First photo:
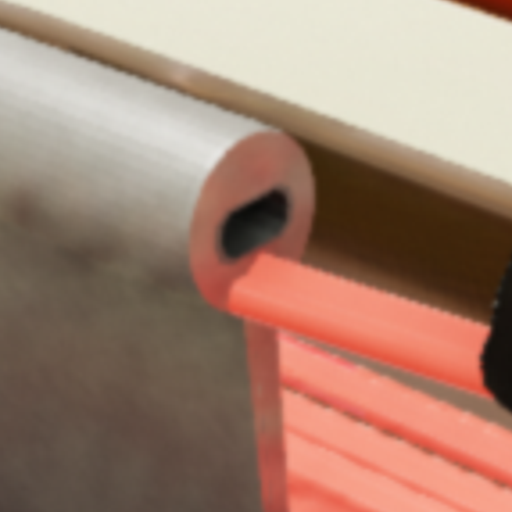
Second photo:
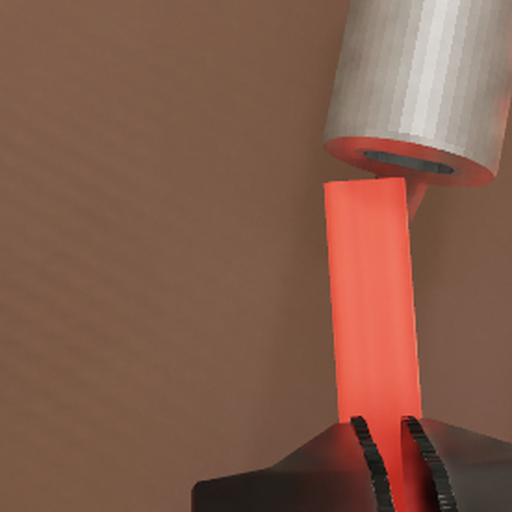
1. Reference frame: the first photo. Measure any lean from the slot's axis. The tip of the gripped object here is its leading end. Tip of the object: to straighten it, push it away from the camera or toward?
Away
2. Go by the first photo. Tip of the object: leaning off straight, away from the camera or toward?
Toward
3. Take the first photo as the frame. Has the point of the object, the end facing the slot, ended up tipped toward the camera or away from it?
Toward the camera
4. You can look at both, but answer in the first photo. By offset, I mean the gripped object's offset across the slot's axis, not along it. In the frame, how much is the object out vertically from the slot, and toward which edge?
4.3 mm, toward the bottom edge
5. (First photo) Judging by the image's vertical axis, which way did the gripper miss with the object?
Down
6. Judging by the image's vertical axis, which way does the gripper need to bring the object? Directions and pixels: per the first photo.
Up
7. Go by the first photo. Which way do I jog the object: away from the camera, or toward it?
away
